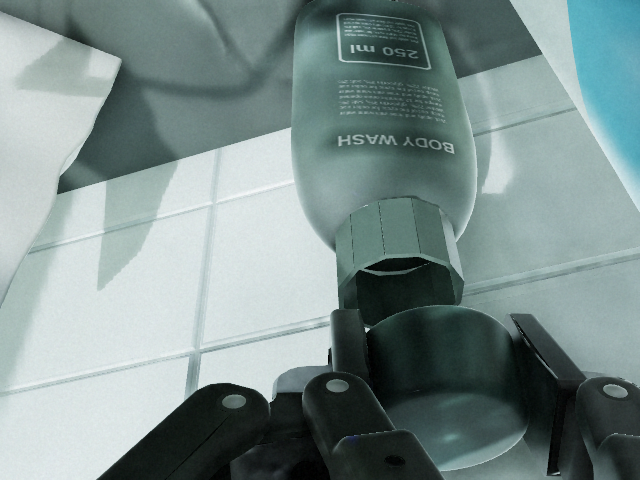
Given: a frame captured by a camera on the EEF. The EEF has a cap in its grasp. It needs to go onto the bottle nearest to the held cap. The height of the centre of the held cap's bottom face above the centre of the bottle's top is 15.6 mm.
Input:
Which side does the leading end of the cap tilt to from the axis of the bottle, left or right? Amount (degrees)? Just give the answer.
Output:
right, 1°
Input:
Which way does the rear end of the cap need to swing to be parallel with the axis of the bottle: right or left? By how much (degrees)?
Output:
right, 1°
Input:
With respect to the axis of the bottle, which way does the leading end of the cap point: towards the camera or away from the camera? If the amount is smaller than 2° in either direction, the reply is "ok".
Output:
away
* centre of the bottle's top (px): (400, 295)
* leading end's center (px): (432, 349)
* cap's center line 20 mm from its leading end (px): (444, 420)
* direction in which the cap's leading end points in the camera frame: [0.00, -0.68, 0.74]
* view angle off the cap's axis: 53°
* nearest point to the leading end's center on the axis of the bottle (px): (407, 345)
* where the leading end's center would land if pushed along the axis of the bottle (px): (424, 299)
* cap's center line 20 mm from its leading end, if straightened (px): (445, 423)
